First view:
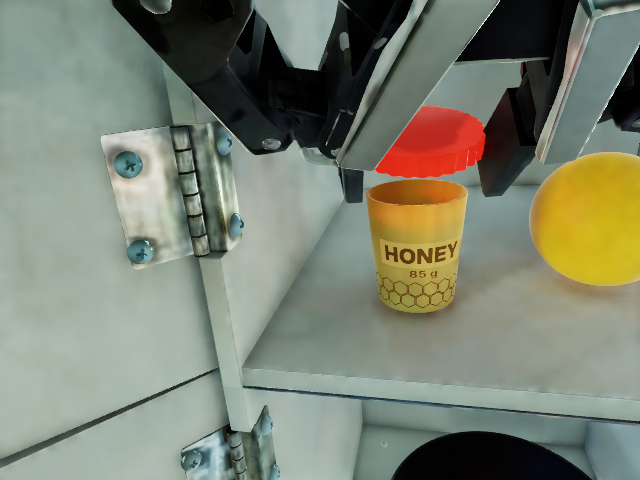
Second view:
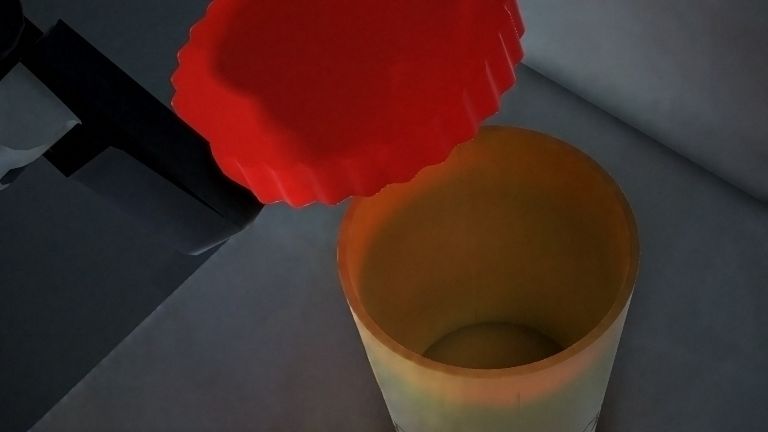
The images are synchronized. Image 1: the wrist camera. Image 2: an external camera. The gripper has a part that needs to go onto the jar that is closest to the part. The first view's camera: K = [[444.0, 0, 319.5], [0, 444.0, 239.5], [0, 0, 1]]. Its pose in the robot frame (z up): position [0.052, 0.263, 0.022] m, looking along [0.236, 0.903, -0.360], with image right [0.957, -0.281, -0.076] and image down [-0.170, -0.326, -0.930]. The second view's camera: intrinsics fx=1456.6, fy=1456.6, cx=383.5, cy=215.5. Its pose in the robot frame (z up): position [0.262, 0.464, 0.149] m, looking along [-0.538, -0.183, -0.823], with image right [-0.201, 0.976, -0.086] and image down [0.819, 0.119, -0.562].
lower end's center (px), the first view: (415, 147)
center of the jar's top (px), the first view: (415, 191)
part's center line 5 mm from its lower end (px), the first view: (416, 135)
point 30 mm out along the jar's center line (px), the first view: (415, 123)
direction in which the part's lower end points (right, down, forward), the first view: [0.08, 0.80, 0.59]
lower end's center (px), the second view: (354, 74)
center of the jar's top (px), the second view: (487, 243)
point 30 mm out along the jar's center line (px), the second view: (480, 119)
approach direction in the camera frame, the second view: [0.09, 0.56, 0.82]
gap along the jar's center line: 23.7 mm
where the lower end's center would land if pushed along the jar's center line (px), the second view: (369, 171)
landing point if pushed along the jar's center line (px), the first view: (415, 206)
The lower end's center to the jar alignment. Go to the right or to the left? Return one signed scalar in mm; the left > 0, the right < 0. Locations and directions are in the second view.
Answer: -16.6
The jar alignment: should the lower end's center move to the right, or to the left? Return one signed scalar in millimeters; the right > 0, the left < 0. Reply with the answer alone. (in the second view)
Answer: 16.6
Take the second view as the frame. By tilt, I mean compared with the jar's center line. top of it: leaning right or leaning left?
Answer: left
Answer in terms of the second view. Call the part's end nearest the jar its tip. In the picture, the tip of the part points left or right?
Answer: right
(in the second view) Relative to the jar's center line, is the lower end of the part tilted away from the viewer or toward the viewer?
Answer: toward
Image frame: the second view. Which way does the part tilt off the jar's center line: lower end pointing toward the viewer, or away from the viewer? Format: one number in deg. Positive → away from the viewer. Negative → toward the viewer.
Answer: -9
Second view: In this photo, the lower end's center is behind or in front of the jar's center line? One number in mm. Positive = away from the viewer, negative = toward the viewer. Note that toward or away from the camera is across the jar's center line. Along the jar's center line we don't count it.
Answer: 15.5
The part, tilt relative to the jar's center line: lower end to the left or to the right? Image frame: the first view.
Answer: left
